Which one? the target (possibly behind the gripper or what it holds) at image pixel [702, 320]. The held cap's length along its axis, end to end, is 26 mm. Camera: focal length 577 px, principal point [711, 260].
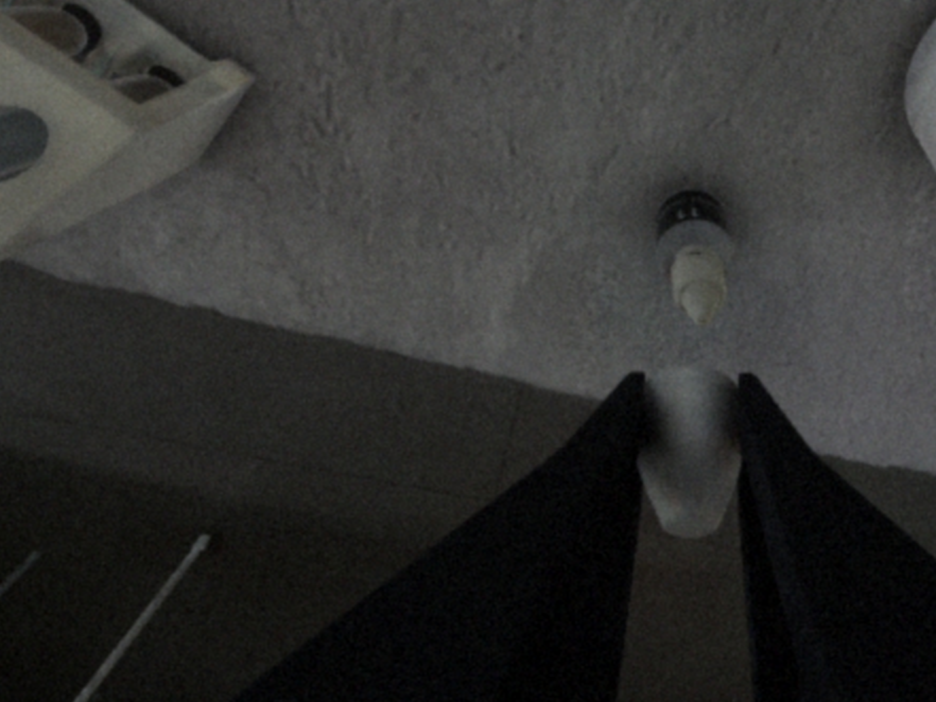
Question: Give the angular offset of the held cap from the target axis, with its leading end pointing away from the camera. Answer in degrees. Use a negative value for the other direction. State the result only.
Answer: -13

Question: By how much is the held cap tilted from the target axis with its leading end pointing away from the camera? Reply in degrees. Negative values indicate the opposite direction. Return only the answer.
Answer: -13

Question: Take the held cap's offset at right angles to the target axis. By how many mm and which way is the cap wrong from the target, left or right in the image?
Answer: 3.7 mm left

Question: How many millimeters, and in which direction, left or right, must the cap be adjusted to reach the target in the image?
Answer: 3.7 mm, right

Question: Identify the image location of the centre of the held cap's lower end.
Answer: [689, 394]

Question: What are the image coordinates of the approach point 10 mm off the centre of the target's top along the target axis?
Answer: [704, 348]

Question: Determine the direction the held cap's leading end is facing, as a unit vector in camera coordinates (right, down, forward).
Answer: [-0.04, -0.68, 0.73]

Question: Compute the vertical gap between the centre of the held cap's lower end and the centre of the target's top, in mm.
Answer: 24.8 mm

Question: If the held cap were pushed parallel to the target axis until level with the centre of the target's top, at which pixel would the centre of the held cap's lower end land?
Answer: [687, 320]

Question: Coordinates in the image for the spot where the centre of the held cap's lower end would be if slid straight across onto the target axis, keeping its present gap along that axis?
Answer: [707, 395]
